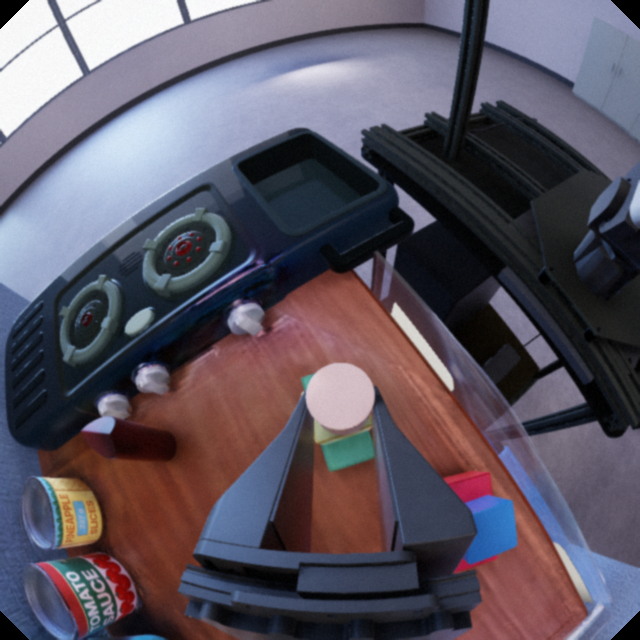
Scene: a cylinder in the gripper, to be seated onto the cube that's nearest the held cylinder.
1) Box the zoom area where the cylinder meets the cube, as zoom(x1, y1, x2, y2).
zoom(260, 320, 410, 470)
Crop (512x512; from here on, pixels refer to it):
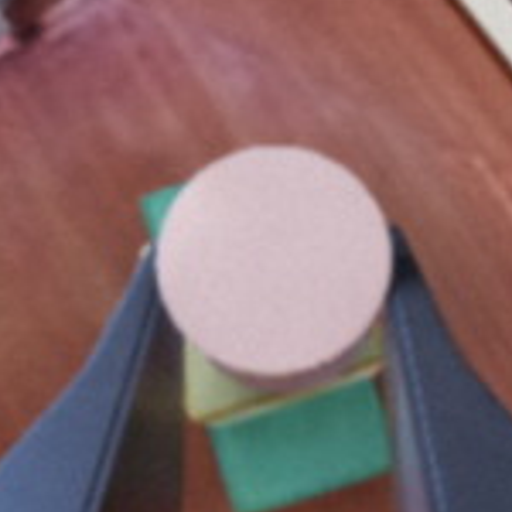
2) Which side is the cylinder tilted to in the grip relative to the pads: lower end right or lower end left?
Left
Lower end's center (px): [282, 298]
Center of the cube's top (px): [260, 303]
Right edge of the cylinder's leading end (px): [378, 295]
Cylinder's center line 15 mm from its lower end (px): [278, 280]
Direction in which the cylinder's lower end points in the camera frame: [0.11, 0.45, 0.89]
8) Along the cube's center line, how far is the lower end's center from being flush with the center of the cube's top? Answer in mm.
Unclear when looking along the axis: roughly 0 to 3 mm. A look from the side would settle it.
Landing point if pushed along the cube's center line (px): [282, 299]
